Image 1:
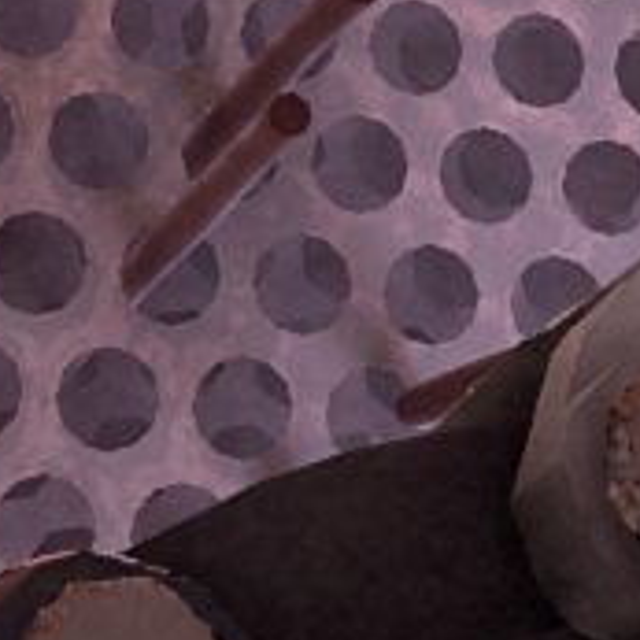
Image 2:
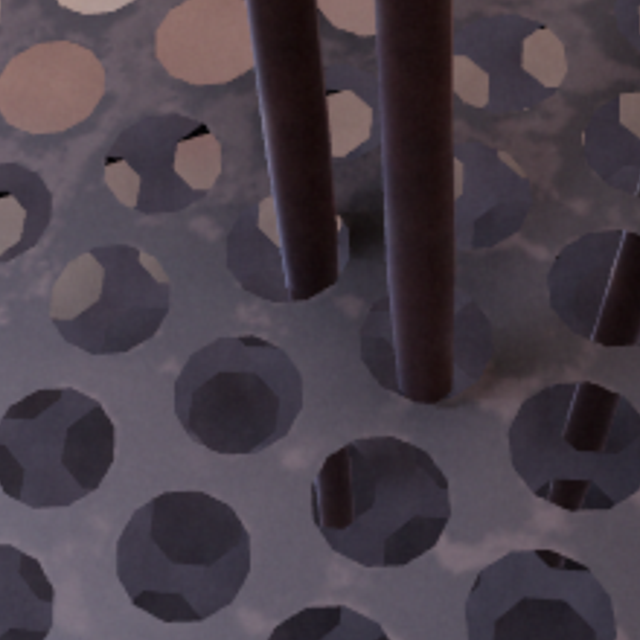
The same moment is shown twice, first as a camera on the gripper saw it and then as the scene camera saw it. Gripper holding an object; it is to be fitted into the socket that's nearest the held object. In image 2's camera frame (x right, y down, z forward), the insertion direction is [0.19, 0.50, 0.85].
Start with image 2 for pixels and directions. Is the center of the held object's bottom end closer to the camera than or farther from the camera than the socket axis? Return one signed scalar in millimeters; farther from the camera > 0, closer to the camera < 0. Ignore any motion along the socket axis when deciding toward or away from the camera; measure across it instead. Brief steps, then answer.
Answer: Image 2: leading end at (425, 379), socket at (424, 341)
Image 1: leading end at (414, 409), socket at (375, 418)
Let g be the gap along the axis, d the offset away from image 2's camera, and s the offset to the right in image 2
s ≈ 0.0 mm
In image 2 it looks -2.2 mm out along the axis: 0.45 g + 0.89 d = -2.2
In image 1 it looks 3.2 mm out along the axis: 0.31 g - 0.94 d + 0.15 s = 3.2
Solving: g = 1.1 mm, d = -3.0 mm
Answer: -3.0
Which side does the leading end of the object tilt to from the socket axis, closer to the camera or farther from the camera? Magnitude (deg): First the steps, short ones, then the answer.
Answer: If it were straight, the object would be seen about 25° from end-on
It's seen about 24° from end-on
Its tail end leans 25 - 24 = 1° closer to the camera, so its leading end points farther from the camera
Answer: farther, 1°
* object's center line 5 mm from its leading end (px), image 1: (436, 400)
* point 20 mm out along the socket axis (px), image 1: (455, 386)
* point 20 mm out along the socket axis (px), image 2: (419, 160)
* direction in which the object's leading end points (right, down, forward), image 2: [0.19, 0.47, 0.86]
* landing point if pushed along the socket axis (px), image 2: (425, 386)
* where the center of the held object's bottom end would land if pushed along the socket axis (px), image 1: (410, 410)
